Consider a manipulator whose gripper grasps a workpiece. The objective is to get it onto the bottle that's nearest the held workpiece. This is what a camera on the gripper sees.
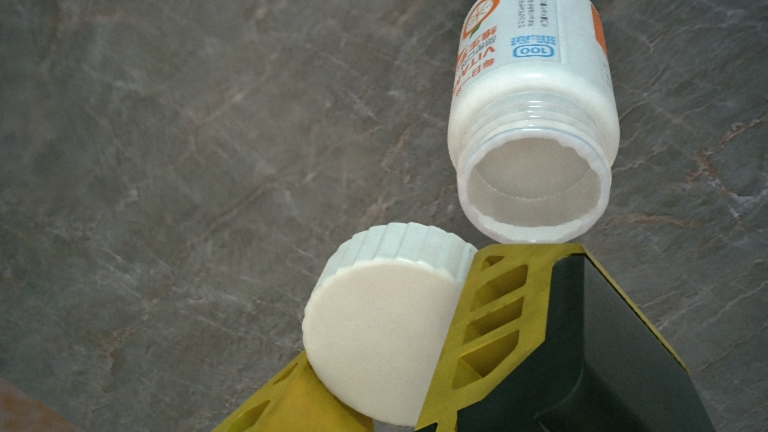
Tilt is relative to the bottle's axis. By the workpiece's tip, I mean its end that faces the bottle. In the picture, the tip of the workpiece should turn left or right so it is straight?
left
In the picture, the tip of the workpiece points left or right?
right
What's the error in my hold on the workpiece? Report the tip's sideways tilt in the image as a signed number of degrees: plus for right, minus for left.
4°
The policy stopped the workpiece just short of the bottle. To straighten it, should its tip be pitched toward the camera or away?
Its tip should be pitched toward the camera.
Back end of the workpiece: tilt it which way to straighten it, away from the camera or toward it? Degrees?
Away from the camera, 12°
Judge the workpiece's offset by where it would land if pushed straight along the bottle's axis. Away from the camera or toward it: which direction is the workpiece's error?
Away from the camera.
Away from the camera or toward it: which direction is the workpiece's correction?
Toward the camera.
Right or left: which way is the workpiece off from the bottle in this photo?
It's off to the left.
